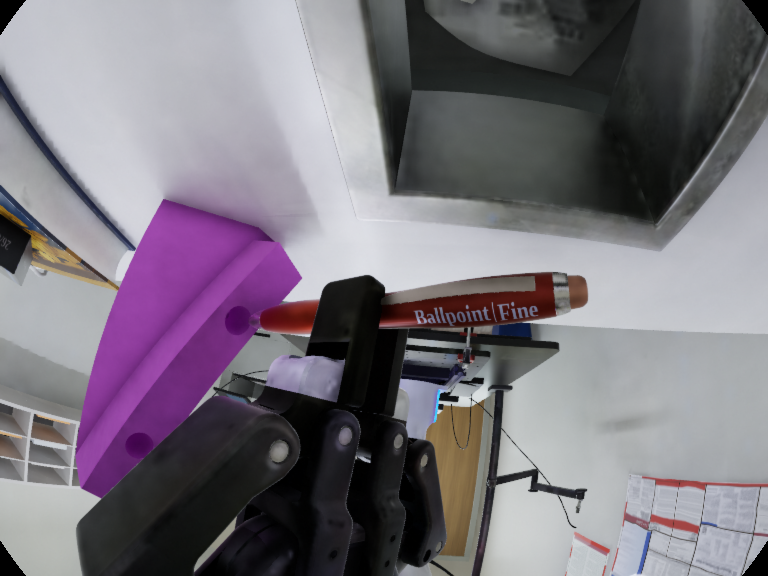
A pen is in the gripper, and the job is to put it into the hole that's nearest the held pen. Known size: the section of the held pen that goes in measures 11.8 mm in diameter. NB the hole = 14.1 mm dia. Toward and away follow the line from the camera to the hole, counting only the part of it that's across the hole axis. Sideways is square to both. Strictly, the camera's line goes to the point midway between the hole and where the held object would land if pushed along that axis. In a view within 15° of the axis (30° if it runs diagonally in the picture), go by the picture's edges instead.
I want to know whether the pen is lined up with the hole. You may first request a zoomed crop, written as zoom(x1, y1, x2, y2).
zoom(220, 270, 320, 370)
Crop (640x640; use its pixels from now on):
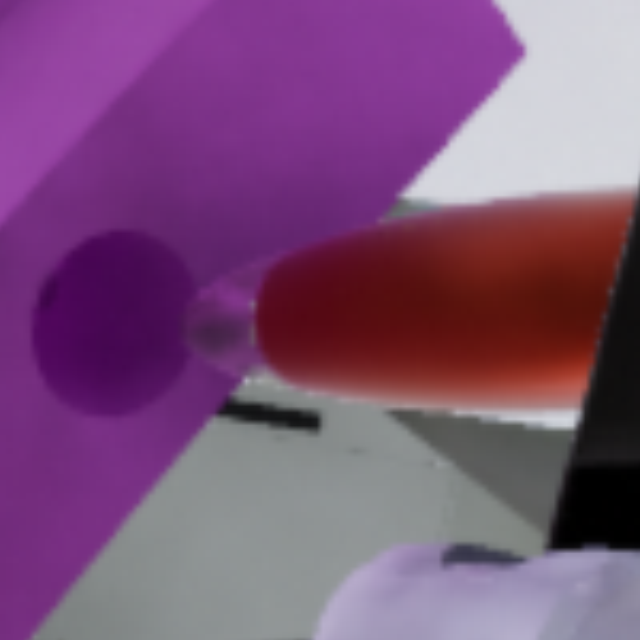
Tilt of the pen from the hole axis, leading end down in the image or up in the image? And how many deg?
down, 14°
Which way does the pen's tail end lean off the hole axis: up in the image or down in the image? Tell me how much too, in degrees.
up, 14°
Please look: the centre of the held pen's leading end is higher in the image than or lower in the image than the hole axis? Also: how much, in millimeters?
higher, 3 mm
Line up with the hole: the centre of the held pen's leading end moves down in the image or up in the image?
down
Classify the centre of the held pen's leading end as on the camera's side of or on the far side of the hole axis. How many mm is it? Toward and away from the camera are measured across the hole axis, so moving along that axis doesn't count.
far side, 6 mm
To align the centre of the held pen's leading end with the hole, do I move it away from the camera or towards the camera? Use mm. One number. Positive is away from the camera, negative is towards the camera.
-6
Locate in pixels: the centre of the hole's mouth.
(116, 324)
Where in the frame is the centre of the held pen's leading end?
(198, 327)
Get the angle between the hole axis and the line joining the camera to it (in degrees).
31°
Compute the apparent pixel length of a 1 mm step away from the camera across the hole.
11.6
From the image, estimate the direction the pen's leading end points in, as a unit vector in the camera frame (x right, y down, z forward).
[-0.82, 0.11, 0.56]
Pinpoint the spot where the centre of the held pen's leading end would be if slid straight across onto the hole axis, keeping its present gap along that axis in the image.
(127, 330)
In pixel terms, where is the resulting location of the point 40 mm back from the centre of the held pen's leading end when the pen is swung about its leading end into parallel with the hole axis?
(530, 480)
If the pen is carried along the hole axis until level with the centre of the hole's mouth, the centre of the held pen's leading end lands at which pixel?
(188, 321)
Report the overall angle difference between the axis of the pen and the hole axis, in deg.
15°
